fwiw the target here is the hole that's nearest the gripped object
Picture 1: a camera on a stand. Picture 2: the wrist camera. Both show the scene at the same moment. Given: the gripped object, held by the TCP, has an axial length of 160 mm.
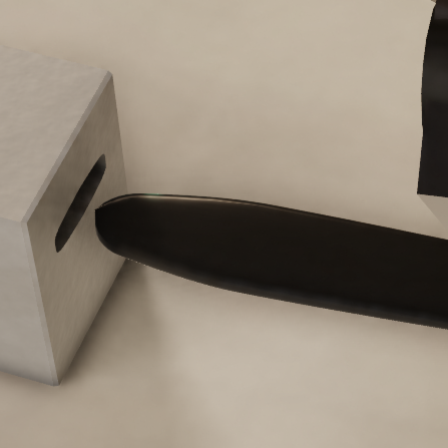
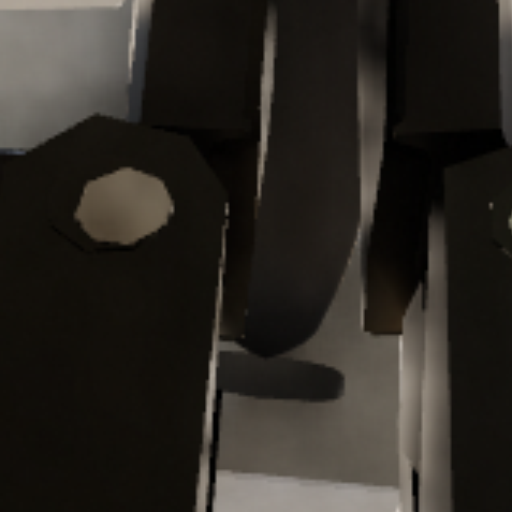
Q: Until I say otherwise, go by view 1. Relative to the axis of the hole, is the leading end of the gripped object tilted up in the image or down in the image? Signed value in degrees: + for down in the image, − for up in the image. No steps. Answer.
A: 4
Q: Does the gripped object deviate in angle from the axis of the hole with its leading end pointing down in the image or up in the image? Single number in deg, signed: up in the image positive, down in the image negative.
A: -4
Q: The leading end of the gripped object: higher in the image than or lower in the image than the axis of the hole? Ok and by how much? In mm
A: 1.3 mm lower
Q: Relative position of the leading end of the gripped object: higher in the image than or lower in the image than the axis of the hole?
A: Lower
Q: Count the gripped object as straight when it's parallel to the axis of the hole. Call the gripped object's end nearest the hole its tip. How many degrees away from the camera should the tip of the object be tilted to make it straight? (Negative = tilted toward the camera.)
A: 4°
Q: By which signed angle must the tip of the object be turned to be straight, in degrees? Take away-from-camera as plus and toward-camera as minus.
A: +4°
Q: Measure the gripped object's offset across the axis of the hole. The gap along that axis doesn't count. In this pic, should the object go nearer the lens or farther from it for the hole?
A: Nearer
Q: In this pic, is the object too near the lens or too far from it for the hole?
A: Too far
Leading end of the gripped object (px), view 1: (95, 217)
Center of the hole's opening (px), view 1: (81, 202)
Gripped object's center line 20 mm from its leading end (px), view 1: (262, 248)
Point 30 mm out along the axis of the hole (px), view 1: (327, 266)
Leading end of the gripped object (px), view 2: (266, 345)
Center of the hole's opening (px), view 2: (261, 375)
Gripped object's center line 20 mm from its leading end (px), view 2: (281, 200)
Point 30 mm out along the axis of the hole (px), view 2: (322, 159)
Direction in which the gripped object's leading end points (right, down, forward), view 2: [-0.10, 0.70, 0.70]
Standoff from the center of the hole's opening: 1.7 mm
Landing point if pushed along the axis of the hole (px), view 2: (263, 356)
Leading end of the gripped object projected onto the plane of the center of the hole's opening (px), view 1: (82, 214)
